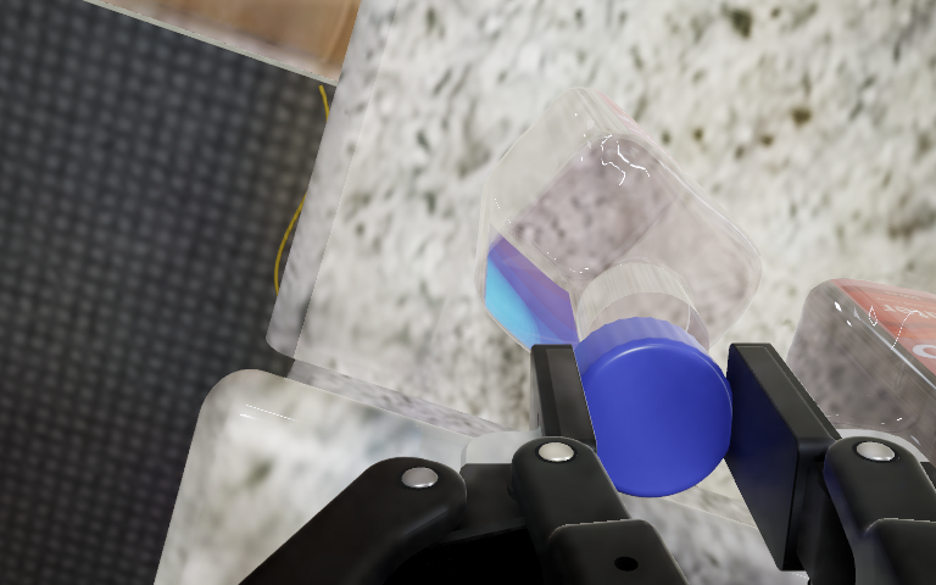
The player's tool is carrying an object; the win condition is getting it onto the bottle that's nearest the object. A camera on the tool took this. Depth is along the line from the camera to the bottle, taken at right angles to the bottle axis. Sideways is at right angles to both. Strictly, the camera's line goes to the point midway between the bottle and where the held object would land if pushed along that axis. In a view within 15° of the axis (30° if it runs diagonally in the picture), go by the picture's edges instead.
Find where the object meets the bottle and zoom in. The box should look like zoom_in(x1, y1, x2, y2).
zoom_in(400, 255, 730, 585)
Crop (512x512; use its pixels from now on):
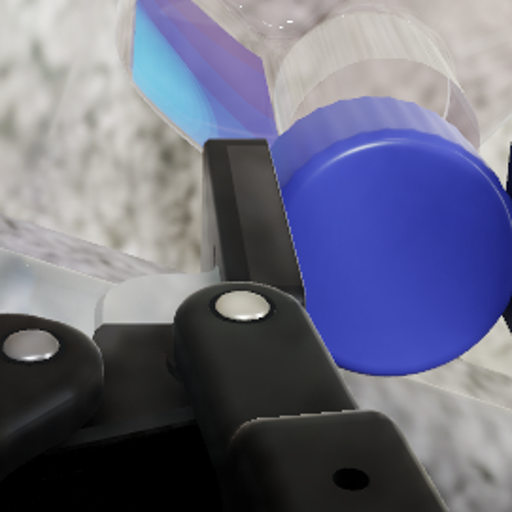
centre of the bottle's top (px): (382, 149)
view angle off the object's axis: 20 deg
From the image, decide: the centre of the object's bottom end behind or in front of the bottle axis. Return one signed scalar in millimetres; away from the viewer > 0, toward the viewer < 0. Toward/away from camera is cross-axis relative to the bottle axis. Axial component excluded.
3
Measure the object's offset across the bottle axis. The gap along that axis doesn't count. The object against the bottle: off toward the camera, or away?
away
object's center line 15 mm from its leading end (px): (391, 254)
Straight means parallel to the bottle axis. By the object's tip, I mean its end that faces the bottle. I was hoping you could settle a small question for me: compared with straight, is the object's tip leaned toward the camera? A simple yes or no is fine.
No
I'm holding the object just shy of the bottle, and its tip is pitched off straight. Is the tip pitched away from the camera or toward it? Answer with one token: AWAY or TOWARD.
AWAY
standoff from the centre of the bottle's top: 12 mm
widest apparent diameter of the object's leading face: 248 px
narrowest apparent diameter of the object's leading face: 234 px
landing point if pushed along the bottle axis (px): (356, 179)
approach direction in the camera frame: [0.03, -0.31, 0.95]
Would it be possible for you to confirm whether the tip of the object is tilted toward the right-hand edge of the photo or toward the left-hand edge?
It is tilted toward the left-hand edge.
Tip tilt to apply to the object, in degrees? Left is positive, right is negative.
-4°
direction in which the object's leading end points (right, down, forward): [0.01, -0.19, 0.98]
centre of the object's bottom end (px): (368, 216)
